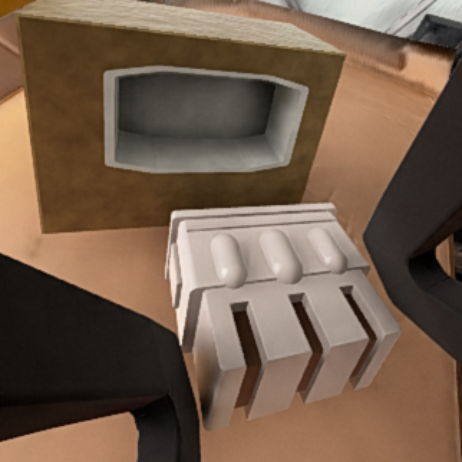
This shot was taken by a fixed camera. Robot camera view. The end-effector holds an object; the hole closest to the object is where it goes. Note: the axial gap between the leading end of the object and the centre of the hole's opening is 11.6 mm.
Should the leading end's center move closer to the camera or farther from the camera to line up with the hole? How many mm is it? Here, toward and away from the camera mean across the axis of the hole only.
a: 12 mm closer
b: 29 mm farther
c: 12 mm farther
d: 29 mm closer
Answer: d

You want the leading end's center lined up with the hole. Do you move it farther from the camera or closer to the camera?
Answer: Closer

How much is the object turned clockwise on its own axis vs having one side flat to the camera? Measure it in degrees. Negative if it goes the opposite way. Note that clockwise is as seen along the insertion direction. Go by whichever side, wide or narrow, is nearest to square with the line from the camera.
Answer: 26.5
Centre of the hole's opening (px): (210, 125)
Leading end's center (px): (251, 237)
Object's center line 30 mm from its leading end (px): (297, 353)
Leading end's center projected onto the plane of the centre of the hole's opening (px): (240, 207)
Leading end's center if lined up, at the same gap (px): (220, 149)
